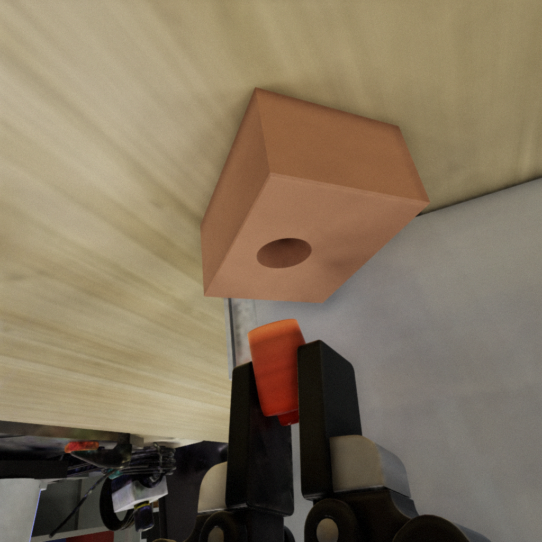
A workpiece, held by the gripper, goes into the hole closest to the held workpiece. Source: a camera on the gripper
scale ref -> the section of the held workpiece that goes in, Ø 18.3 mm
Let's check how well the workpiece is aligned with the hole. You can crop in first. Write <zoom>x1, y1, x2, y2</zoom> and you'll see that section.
<zoom>90, 220, 400, 530</zoom>
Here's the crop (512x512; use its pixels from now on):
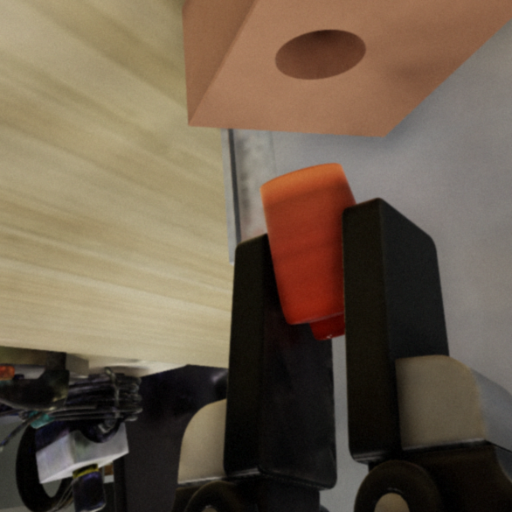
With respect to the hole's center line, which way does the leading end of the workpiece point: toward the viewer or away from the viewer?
Toward
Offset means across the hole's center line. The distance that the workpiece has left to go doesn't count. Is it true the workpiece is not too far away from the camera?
Yes
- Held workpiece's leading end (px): (300, 175)
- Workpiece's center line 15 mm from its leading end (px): (323, 257)
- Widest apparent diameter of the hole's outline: 92 px
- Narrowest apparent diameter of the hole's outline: 48 px
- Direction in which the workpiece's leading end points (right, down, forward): [-0.27, -0.92, 0.28]
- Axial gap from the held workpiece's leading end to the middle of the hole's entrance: 26 mm
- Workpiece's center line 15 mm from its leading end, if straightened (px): (311, 256)
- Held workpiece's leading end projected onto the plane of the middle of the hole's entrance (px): (283, 56)
